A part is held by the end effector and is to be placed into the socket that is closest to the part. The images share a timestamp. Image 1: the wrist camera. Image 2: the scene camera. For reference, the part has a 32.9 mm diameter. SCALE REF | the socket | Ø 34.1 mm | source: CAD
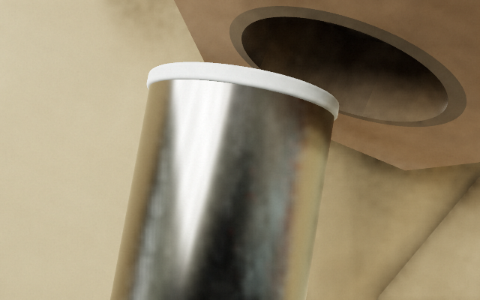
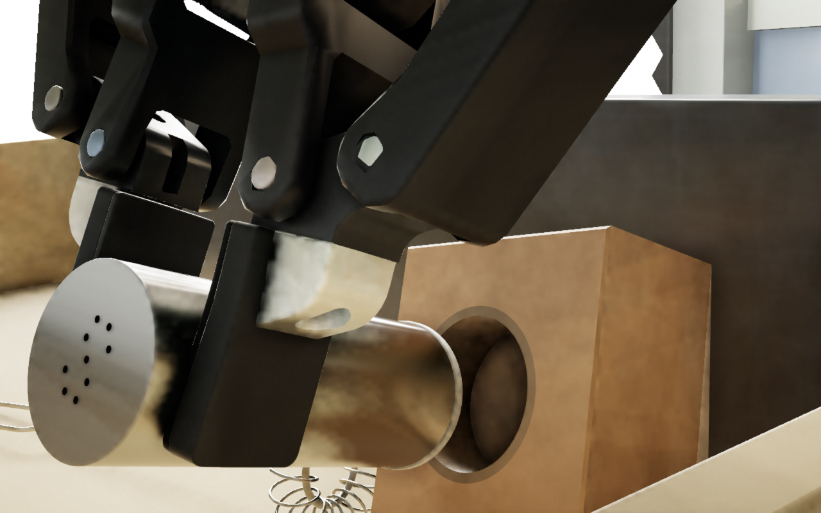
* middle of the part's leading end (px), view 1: (243, 93)
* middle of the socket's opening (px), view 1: (334, 78)
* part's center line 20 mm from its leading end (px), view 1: (224, 206)
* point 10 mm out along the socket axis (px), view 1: (311, 132)
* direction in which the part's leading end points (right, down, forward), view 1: [0.16, -0.98, 0.06]
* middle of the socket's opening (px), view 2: (469, 392)
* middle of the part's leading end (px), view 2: (401, 394)
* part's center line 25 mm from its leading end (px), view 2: (326, 385)
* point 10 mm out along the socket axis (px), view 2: (434, 386)
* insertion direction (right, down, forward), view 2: [0.76, 0.22, 0.61]
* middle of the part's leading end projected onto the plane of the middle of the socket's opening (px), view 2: (427, 398)
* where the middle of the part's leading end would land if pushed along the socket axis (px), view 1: (261, 54)

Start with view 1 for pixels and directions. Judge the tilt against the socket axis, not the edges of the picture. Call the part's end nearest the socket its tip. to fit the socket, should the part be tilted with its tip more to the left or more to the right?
right

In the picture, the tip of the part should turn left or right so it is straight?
right

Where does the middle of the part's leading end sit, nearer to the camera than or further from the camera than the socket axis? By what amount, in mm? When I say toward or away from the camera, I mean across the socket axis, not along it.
3.0 mm further

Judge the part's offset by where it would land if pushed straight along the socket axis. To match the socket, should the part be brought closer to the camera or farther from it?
Closer

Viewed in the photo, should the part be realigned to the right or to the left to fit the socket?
Right

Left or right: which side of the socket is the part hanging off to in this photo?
left

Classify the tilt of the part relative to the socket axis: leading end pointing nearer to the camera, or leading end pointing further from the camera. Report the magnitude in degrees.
1 degree nearer
